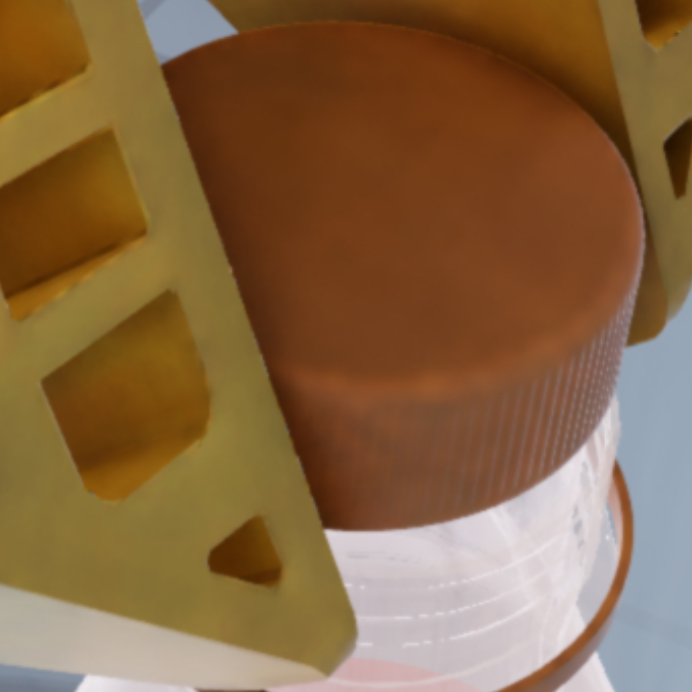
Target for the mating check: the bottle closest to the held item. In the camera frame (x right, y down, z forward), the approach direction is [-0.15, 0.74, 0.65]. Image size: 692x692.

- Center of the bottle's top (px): (389, 395)
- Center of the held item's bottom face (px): (352, 319)
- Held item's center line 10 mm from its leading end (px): (363, 220)
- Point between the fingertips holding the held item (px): (479, 497)
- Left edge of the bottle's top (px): (148, 376)
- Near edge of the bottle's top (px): (375, 582)
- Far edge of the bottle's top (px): (402, 238)
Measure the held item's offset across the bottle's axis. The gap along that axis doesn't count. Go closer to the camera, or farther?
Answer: Closer.
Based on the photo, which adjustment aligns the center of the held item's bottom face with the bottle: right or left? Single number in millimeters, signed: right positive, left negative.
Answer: +3.2
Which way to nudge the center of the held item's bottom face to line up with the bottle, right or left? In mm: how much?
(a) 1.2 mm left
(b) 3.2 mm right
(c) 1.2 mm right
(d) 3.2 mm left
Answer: b
